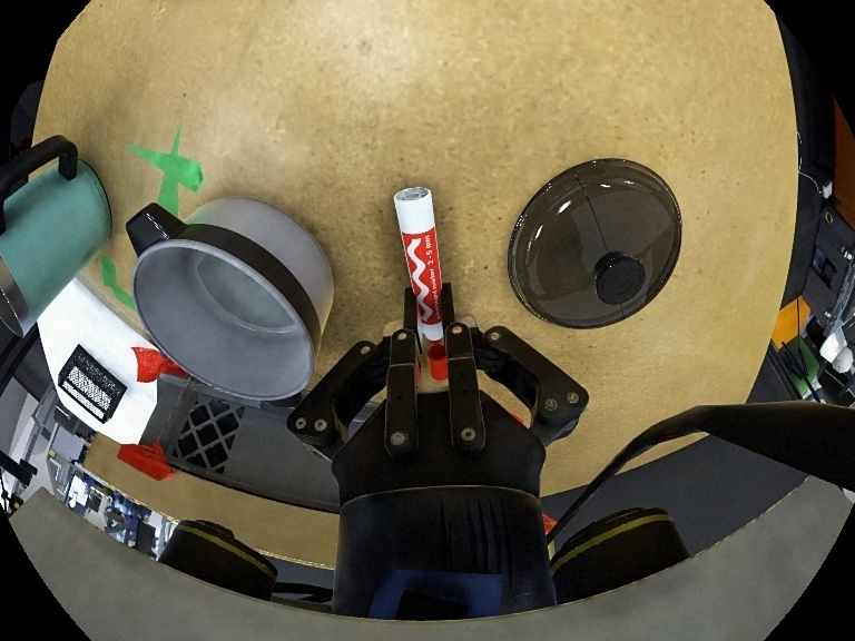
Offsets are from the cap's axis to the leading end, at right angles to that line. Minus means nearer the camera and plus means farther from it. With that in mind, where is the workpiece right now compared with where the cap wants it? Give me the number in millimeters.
-2.6 mm
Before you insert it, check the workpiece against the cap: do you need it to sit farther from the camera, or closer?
Farther
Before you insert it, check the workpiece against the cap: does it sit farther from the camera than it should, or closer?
Closer
